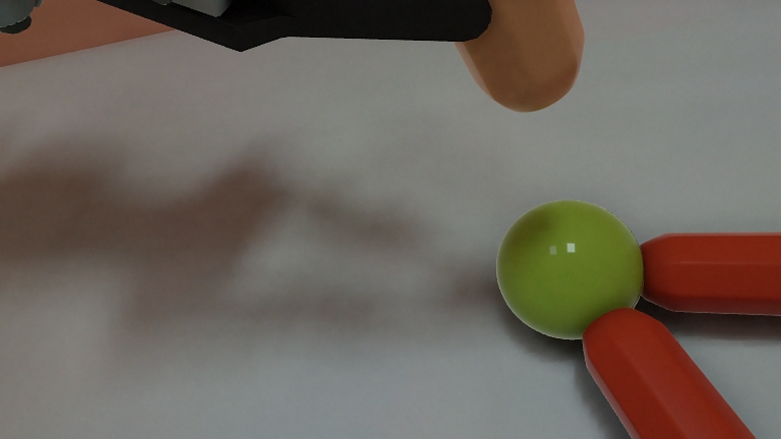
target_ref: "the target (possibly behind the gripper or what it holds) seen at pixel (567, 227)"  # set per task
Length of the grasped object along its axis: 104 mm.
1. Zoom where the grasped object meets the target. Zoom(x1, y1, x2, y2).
zoom(440, 0, 730, 290)
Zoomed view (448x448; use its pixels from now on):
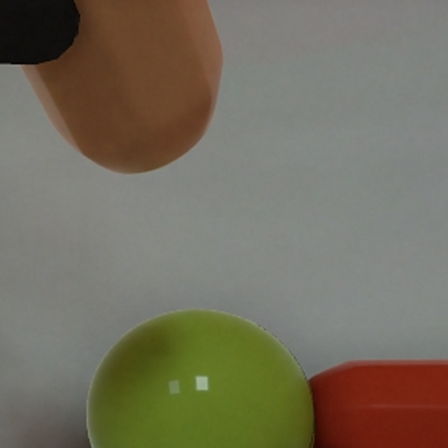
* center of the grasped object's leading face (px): (218, 283)
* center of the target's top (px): (196, 351)
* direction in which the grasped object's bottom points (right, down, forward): [0.52, 0.59, 0.62]
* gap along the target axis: 10.7 mm
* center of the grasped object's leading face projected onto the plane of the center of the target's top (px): (215, 332)
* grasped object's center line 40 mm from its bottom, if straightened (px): (232, 3)

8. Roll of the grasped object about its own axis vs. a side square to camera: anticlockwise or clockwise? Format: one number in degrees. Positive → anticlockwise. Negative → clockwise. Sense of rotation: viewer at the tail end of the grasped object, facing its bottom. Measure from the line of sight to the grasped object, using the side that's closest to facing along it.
18

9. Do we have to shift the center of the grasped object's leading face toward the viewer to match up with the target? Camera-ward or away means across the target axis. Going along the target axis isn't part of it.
yes

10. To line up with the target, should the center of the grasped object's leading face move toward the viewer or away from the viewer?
toward

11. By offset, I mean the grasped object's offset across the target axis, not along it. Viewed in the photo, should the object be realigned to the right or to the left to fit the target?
Left

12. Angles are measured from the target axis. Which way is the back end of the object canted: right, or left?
It's canted left.

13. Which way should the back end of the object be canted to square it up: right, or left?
It should be canted right.
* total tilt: 17°
